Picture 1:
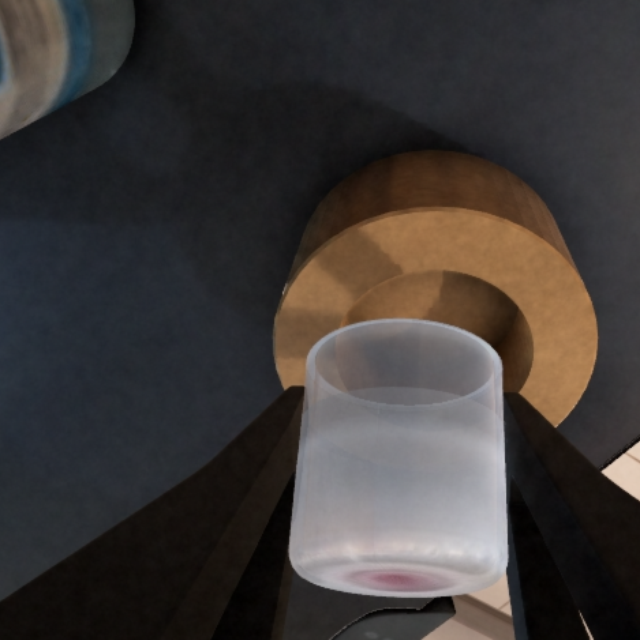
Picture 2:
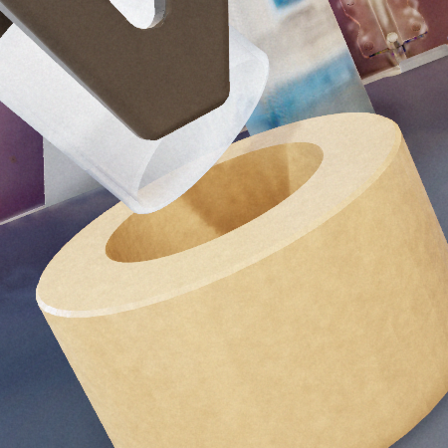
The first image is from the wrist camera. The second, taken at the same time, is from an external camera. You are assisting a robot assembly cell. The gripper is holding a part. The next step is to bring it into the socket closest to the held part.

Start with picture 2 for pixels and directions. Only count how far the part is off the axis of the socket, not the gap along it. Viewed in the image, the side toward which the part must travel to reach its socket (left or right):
Left

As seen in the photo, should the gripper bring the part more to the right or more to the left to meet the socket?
It should bring it more to the left.

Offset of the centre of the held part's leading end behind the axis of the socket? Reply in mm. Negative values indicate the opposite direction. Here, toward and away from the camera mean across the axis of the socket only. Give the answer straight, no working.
7

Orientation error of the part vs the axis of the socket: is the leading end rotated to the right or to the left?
Right

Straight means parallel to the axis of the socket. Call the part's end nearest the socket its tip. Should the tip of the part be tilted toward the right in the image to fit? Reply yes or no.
no

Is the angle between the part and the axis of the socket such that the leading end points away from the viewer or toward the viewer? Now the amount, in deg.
Away, 8°
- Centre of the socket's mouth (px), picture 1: (433, 356)
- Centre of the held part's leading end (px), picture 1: (404, 368)
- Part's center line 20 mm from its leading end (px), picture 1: (400, 478)
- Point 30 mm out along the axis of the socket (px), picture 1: (438, 471)
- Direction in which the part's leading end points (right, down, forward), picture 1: [0.03, -0.79, 0.61]
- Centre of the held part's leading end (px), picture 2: (198, 131)
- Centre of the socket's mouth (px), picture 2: (212, 196)
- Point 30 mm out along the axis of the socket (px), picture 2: (135, 32)
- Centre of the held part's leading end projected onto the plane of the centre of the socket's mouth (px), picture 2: (221, 180)
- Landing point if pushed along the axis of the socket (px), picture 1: (404, 336)
